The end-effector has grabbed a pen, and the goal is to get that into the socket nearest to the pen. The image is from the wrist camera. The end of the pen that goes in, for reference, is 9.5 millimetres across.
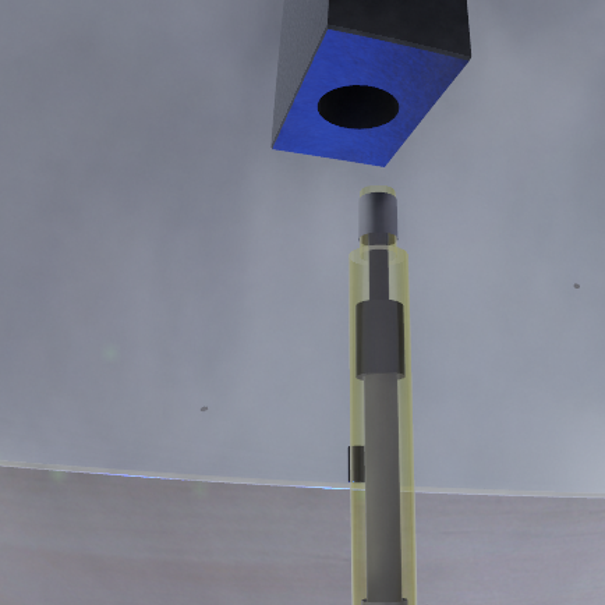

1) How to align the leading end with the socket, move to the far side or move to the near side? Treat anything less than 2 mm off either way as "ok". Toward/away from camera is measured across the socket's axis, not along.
near side
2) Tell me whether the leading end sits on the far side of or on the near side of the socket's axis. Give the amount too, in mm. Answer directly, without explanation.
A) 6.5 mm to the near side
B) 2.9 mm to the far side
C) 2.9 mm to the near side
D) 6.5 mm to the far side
D
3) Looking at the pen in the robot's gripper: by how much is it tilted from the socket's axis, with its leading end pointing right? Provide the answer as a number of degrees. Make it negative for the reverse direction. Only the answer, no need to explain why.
-0.9
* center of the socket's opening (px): (358, 108)
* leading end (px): (377, 192)
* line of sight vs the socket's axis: 57.2°
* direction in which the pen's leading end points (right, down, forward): [-0.02, -0.95, 0.31]
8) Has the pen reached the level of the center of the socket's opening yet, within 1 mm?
no
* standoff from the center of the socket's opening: 12.6 mm
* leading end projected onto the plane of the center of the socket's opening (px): (377, 128)
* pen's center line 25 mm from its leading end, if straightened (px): (377, 338)
